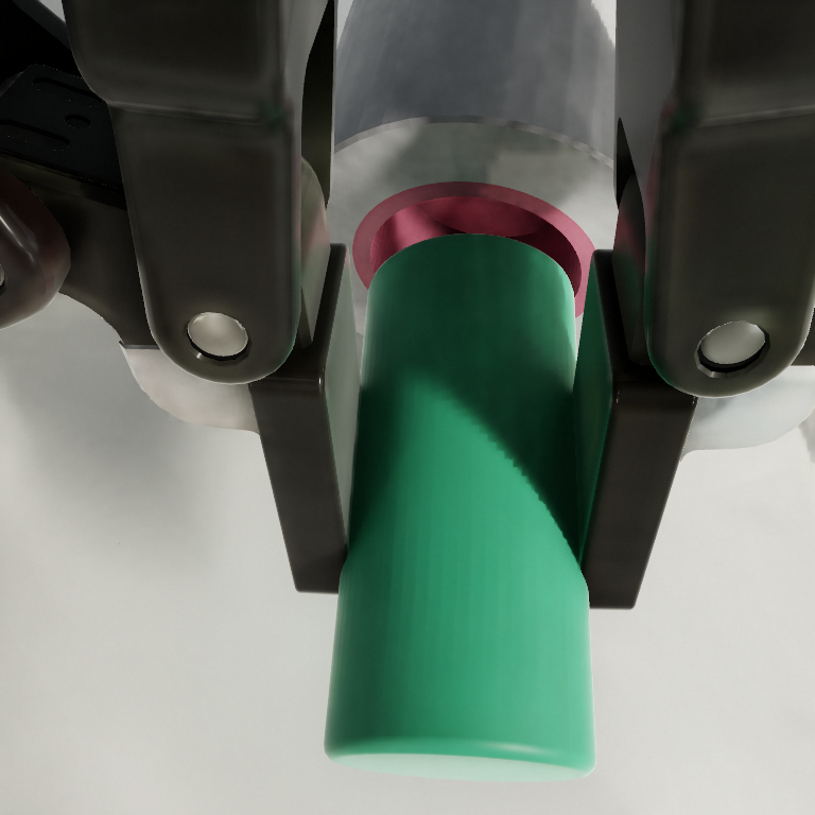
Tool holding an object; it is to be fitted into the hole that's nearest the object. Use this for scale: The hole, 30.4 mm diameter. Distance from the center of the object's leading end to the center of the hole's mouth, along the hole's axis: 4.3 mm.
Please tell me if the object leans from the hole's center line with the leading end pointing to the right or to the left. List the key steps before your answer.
Leading end at (470, 296)
50 mm back along its center line: (460, 658)
If it were straight, that would be at (411, 653)
The difference has a component of 49.7 px to the right
At about 8.92 px/mm, that's 49.7 / 8.92 = 5.6 mm
Its tail end leans asin(5.6 / 50) = 6° that way, so its leading end points to the left
Final answer: Left
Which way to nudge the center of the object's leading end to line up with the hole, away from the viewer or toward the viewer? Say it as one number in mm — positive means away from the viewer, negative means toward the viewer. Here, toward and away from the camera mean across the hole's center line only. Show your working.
Leading end at (470, 296), hole at (474, 271)
Gap along the axis ≈ 4.3 mm
Pushed straight in, it lands at (474, 272)
Its miss has a component of 0.5 px away from the viewer
Scale that way ≈ 4.33 px/mm
Offset = 0.5 / 4.33 = 0.1 mm
Final answer: -0.1
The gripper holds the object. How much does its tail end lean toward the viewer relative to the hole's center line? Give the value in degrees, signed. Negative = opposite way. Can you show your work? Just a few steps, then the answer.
If it were straight, the object would be seen about 54° from end-on
It's seen about 54° from end-on
Its tail end leans 54 - 54 = 0°
Final answer: 0
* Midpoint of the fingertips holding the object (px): (463, 530)
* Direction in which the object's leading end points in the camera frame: [0.06, -0.88, 0.48]
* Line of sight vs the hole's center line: 52 degrees
